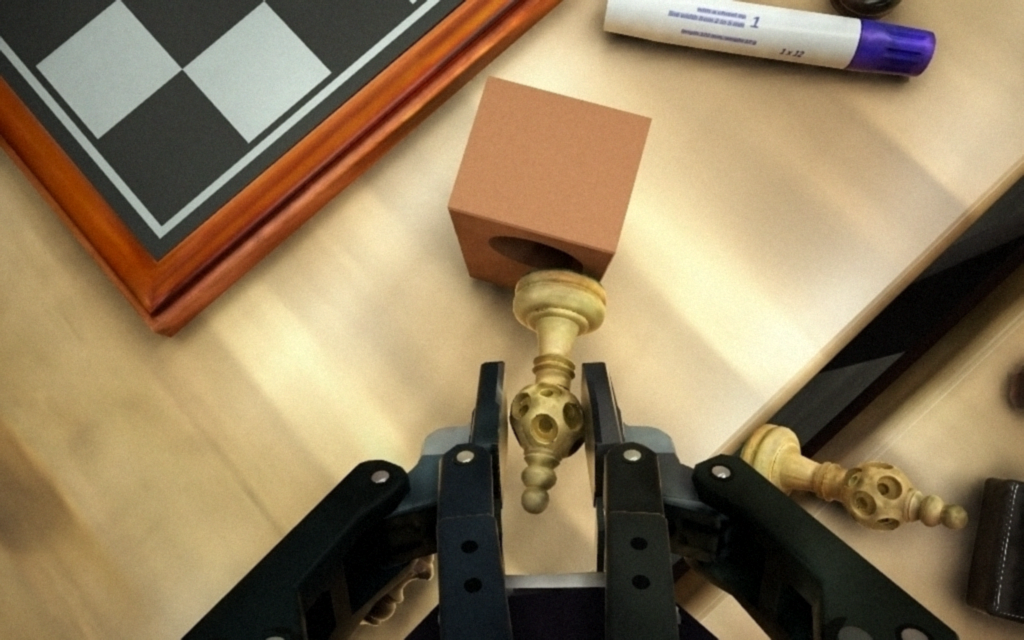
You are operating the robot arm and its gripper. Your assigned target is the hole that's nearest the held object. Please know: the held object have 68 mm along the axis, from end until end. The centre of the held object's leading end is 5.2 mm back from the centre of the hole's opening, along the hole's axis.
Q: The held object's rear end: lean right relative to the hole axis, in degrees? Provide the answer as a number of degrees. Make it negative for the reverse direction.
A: 8
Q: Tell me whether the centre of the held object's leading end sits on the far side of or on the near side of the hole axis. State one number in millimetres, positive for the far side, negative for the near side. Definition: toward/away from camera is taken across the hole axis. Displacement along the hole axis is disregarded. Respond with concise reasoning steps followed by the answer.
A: Leading end at (561, 290), hole at (534, 255)
Gap along the axis ≈ 5.2 mm
Pushed straight in, it lands at (565, 273)
Its miss has a component of 9.4 px to the far side
Scale that way ≈ 0.8 px/mm
Offset = 9.4 / 0.8 = 11.8 mm
Final answer: 11.8
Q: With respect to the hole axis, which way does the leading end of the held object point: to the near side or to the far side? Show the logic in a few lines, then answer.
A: If it were straight, the held object would be seen about 78° from end-on
It's seen about 62° from end-on
Its rear end leans 78 - 62 = 16° to the near side, so its leading end points to the far side
Final answer: Far side
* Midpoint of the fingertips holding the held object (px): (544, 392)
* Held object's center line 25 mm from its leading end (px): (552, 365)
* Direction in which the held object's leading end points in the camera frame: [0.13, -0.89, 0.43]
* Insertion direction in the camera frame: [0.28, -0.95, 0.15]
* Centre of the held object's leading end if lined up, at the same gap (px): (529, 272)
